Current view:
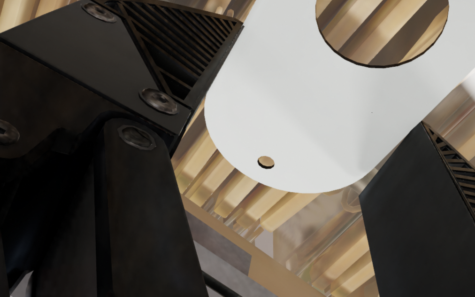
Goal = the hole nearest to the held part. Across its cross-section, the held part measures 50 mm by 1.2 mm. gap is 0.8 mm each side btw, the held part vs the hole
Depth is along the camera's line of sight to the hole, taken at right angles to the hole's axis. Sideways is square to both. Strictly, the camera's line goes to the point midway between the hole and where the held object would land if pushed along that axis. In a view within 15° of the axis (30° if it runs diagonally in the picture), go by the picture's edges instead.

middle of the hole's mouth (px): (168, 254)
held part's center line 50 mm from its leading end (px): (343, 59)
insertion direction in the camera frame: [-0.56, 0.47, 0.68]
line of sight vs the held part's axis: 45°
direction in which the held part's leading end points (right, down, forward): [-0.41, 0.60, 0.68]
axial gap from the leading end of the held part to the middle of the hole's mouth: 19.0 mm
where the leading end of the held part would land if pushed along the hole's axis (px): (219, 202)
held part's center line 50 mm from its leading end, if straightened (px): (374, 88)

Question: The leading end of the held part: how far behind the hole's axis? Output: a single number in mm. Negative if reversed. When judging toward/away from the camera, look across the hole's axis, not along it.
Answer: 27.7

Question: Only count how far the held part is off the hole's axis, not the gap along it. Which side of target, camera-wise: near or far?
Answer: Far.

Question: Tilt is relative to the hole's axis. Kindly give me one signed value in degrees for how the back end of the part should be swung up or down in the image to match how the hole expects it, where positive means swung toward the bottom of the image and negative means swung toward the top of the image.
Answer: +11°

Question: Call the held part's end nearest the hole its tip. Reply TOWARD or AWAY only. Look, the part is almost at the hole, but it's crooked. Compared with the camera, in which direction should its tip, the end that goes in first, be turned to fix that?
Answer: TOWARD
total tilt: 12°
